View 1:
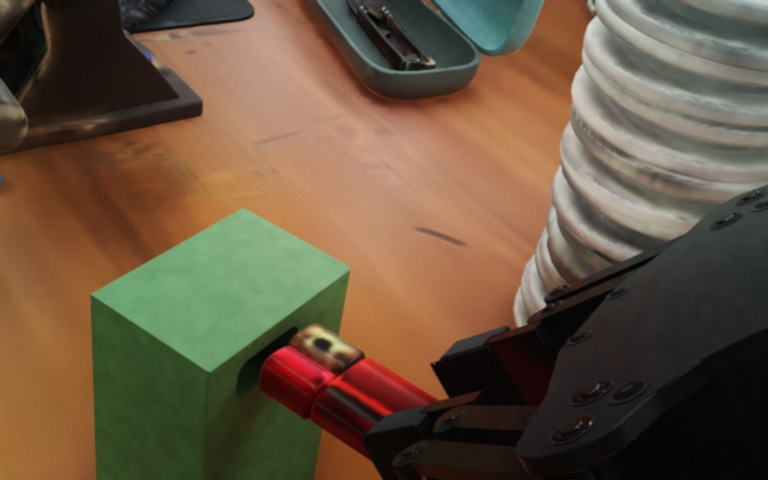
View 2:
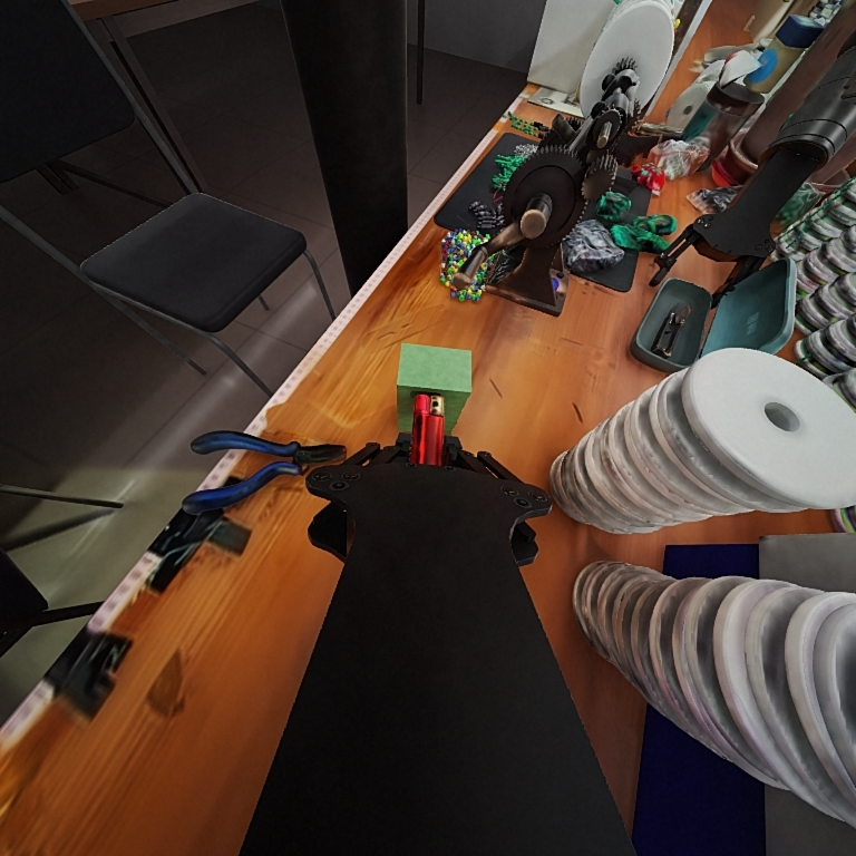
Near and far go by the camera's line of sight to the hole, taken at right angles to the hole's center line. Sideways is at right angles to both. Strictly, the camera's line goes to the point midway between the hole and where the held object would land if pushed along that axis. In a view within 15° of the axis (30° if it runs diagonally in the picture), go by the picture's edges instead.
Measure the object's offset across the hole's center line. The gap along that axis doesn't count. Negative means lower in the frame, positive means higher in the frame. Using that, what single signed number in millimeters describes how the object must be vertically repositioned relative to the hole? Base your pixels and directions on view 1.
-3.8 mm

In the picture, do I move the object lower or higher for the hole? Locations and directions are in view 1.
Move it lower in the picture.

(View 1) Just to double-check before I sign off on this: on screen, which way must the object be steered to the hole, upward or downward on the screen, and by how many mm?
Downward, 3.8 mm
